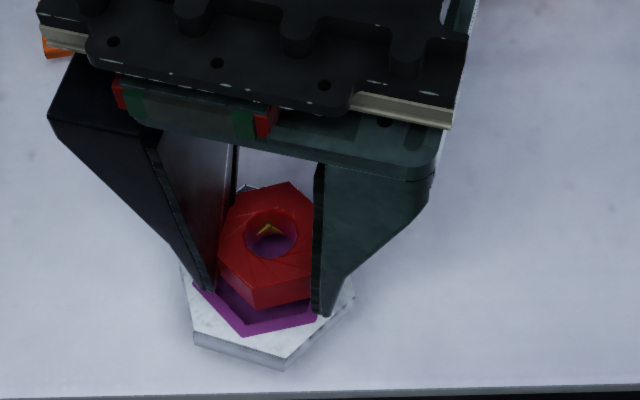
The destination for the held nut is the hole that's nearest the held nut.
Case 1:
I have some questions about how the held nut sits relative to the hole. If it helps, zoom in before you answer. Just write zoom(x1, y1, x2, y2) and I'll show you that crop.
zoom(160, 130, 430, 400)
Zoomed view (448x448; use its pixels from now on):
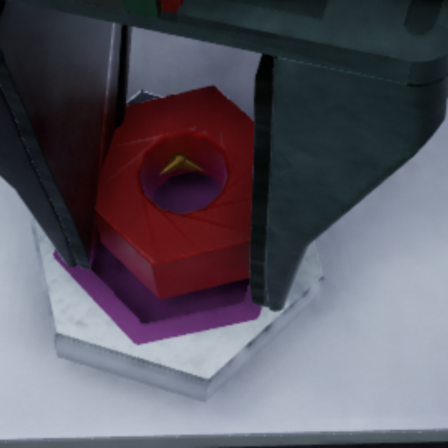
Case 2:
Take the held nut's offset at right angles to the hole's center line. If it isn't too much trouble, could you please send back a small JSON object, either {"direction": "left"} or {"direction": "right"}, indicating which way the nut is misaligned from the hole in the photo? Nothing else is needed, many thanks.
{"direction": "right"}
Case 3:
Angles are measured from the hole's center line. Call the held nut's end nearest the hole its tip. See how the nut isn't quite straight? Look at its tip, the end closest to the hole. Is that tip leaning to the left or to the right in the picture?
Right
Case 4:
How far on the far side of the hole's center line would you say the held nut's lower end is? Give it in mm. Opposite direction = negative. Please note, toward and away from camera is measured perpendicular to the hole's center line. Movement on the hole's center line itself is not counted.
1.9
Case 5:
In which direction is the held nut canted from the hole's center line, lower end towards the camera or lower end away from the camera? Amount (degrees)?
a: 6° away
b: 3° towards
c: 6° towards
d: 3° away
c
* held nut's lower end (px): (190, 210)
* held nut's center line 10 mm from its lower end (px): (185, 183)
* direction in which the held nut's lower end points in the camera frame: [0.04, 0.48, 0.88]
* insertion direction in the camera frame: [-0.08, 0.37, 0.92]
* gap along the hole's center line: 5.5 mm
